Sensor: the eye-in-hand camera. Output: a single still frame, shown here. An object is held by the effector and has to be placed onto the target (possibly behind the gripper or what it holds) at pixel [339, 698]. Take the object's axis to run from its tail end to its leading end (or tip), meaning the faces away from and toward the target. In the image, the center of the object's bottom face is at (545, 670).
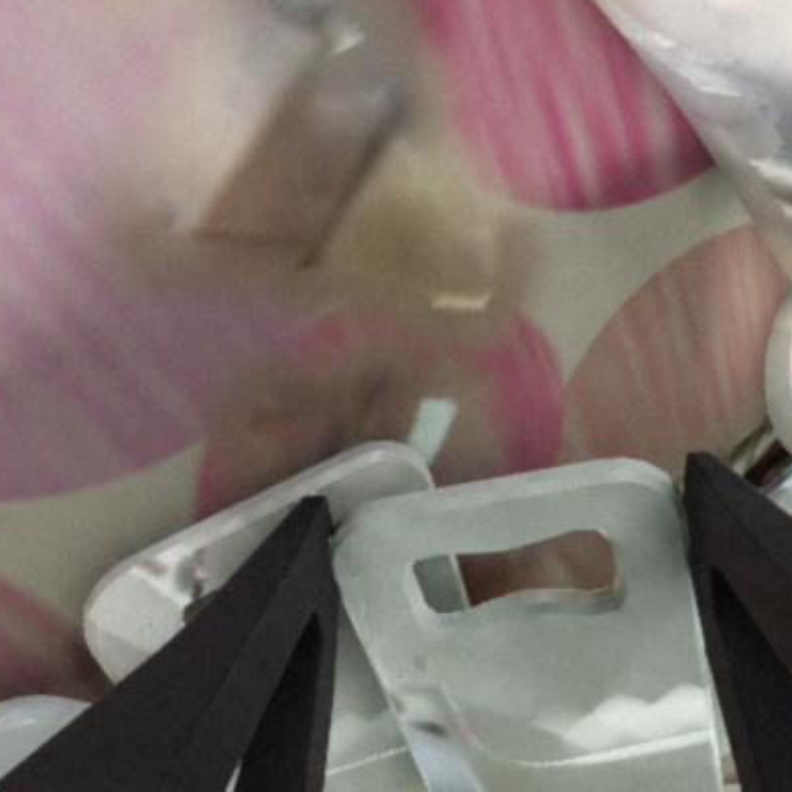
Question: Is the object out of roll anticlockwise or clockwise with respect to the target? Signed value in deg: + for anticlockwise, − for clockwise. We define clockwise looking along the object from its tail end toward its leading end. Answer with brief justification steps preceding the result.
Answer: Across its leading end, its midline runs from (395, 694) to (701, 646)
Matched to the target, that would run from (394, 691) to (702, 649)
So it's rolled about 2° anticlockwise
Answer: 2
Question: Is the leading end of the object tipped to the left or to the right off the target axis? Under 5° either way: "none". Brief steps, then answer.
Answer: Leading end at (545, 670)
10 mm back along its center line: (551, 731)
If it were straight, that would be at (581, 721)
The difference has a component of 31.3 px to the left
At about 6.9 px/mm, that's 31.3 / 6.9 = 4.5 mm
Its tail end leans asin(4.5 / 10) = 27° that way, so its leading end points to the right
Answer: right
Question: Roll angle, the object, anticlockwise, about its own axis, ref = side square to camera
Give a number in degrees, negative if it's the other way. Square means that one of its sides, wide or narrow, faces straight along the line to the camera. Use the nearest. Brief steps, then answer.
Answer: Across its leading end, its midline runs from (395, 694) to (701, 646)
Square to the camera, that would run from (391, 682) to (702, 659)
So it's rolled about 7° anticlockwise
Answer: 7
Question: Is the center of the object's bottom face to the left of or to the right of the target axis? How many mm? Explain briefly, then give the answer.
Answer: Leading end at (545, 670), target at (339, 698)
Gap along the axis ≈ 13.5 mm
Pushed straight on, it lands at (503, 611)
Its miss has a component of 186.2 px to the right
Scale that way ≈ 6.38 px/mm
Offset = 186.2 / 6.38 = 29.2 mm
Answer: right, 29.2 mm
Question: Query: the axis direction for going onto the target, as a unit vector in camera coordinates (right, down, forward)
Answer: [-0.48, -0.41, 0.77]
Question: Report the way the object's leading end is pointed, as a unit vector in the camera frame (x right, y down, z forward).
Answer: [-0.02, -0.51, 0.86]
